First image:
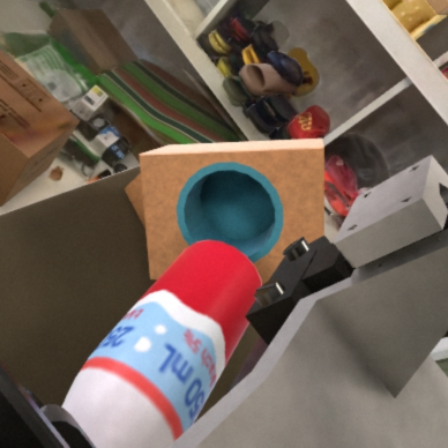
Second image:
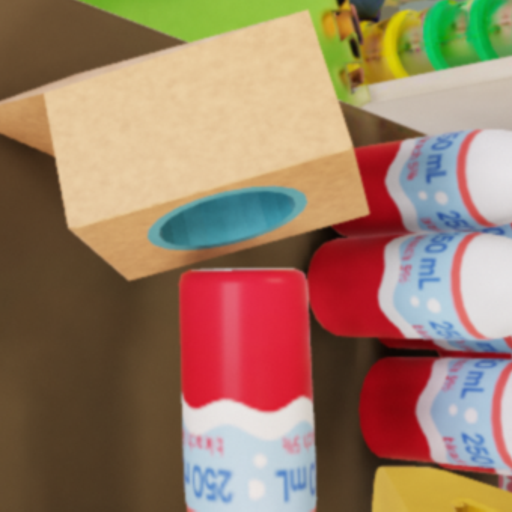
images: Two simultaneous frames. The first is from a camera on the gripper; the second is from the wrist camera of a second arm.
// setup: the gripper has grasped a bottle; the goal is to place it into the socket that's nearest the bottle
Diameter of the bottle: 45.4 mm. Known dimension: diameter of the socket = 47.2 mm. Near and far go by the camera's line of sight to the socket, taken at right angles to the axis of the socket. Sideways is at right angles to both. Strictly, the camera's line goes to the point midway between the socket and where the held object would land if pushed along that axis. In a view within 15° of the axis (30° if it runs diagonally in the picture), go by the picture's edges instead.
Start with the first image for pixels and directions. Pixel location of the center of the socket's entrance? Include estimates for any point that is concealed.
[228, 215]

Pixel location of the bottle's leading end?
[222, 274]

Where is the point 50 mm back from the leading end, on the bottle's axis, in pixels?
[172, 344]

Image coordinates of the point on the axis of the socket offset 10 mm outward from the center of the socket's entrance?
[224, 220]

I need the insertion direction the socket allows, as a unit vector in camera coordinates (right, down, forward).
[0.29, -0.22, 0.93]

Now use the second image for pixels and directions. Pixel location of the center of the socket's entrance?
[227, 220]

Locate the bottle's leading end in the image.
[242, 269]

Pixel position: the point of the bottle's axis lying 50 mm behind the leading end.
[247, 412]

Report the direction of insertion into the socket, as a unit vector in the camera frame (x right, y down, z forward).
[-0.18, -0.87, 0.46]

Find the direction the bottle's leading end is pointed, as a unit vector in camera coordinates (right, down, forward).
[-0.01, -0.99, 0.16]

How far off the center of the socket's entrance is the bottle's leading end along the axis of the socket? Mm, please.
10 mm

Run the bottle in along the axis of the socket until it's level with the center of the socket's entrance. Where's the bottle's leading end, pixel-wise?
[235, 244]

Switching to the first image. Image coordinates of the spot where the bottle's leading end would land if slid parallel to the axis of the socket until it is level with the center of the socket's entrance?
[226, 267]

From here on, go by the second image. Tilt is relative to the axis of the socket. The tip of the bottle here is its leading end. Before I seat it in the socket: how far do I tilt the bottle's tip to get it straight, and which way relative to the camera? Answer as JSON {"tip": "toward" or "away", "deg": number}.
{"tip": "away", "deg": 17}

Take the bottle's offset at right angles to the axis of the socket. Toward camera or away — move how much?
29 mm toward the camera.

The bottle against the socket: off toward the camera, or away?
away

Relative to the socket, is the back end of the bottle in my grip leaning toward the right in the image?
No
